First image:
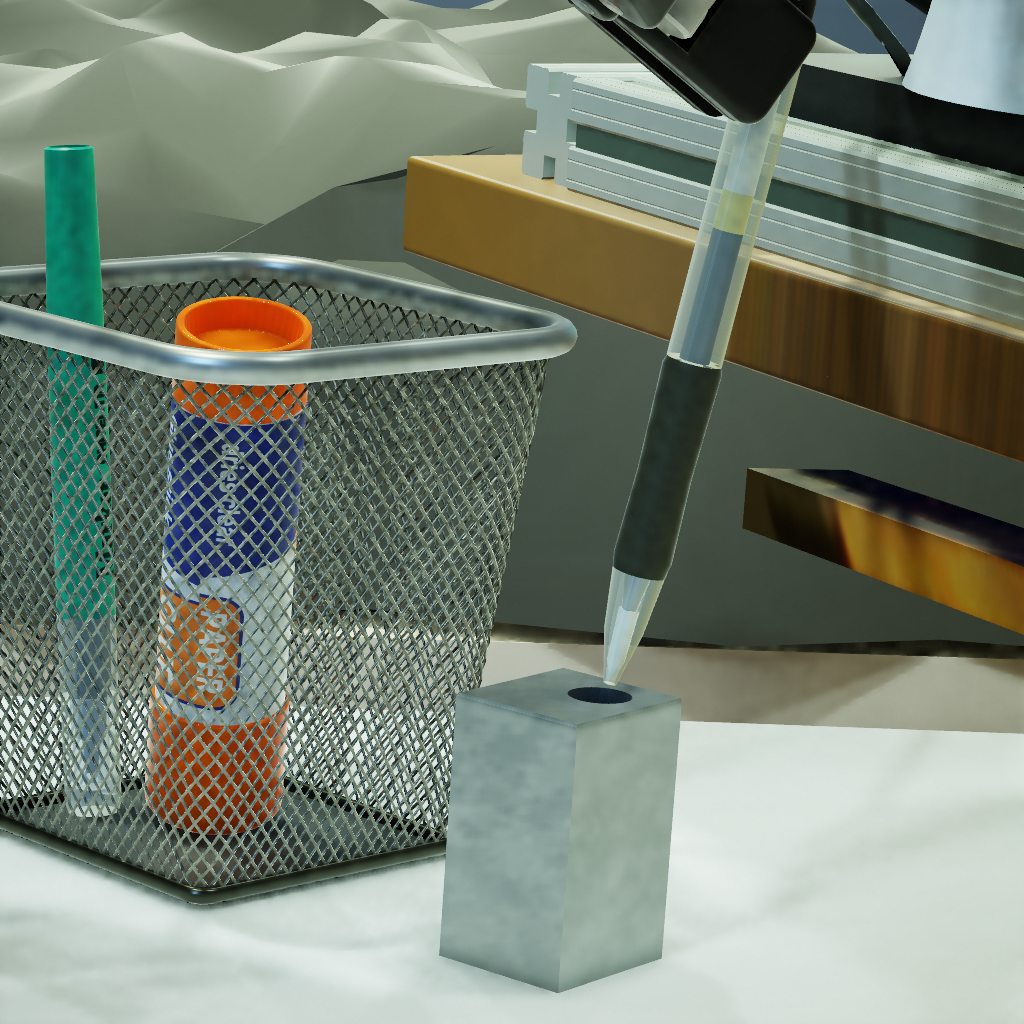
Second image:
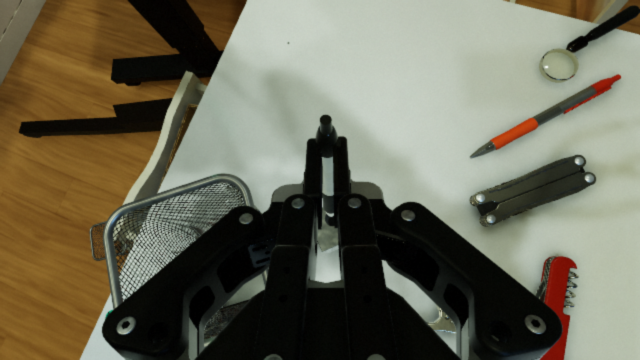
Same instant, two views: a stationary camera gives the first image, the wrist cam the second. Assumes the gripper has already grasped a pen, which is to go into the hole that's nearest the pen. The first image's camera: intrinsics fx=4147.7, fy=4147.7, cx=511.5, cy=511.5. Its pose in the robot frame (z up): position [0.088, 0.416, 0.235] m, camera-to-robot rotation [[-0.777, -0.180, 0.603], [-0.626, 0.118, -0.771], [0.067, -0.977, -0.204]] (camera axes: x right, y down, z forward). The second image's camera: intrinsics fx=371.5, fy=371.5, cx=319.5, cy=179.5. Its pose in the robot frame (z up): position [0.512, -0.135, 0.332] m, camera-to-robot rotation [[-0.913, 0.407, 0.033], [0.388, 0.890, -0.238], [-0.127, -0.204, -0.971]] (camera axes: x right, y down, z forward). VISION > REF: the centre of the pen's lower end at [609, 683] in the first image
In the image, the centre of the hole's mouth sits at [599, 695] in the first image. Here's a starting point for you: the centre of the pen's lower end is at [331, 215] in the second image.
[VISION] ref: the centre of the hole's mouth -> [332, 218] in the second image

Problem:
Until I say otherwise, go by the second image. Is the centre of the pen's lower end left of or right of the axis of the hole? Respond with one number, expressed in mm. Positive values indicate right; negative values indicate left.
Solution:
-0.7
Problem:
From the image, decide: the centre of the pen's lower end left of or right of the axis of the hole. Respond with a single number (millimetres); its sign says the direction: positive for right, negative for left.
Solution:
-0.7
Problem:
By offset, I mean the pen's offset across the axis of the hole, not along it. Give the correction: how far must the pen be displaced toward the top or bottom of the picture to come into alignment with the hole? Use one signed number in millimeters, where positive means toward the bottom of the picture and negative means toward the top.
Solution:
+2.3 mm
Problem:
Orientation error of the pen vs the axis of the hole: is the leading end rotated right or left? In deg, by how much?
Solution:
left, 5°
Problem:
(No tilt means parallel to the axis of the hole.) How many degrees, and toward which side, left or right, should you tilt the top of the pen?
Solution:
5 degrees, left
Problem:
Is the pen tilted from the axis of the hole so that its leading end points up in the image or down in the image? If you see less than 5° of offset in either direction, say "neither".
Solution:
down
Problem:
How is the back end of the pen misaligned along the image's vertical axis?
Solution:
Tilted up
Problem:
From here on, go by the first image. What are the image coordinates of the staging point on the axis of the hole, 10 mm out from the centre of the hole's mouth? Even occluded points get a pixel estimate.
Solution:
[603, 642]
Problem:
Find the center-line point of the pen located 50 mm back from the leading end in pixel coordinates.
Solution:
[678, 421]
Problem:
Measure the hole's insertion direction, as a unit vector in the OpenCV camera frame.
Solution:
[-0.07, 0.98, 0.20]
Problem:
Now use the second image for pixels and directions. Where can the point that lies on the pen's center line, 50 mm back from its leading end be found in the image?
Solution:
[330, 194]
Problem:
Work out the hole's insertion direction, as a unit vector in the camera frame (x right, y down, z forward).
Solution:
[0.13, 0.20, 0.97]
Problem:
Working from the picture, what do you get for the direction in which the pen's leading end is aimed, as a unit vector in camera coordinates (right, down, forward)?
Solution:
[0.04, 0.36, 0.93]
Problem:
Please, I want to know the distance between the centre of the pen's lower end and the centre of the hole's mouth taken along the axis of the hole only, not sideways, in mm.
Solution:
2.0 mm
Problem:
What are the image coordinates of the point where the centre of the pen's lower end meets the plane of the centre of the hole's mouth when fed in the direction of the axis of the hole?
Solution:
[331, 215]
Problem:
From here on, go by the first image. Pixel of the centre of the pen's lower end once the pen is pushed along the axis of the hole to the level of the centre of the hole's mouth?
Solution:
[609, 693]
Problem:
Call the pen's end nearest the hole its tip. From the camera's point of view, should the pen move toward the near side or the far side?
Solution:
Toward the near side.
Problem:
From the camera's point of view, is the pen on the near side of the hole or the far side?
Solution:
The far side.
